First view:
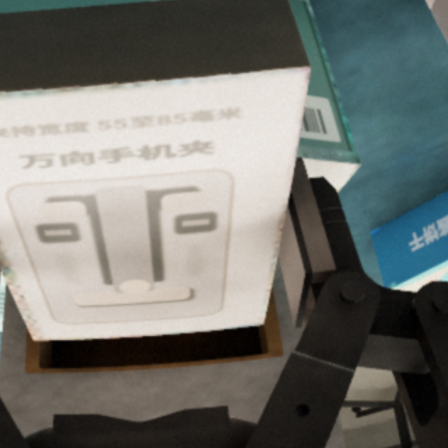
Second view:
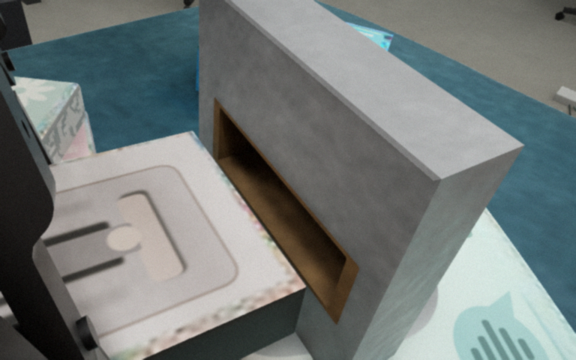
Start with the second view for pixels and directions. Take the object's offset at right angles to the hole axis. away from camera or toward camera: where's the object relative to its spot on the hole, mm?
away from camera, 4 mm
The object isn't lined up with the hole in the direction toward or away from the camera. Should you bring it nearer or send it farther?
Nearer
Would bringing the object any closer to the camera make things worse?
No
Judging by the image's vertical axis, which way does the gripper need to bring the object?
Up
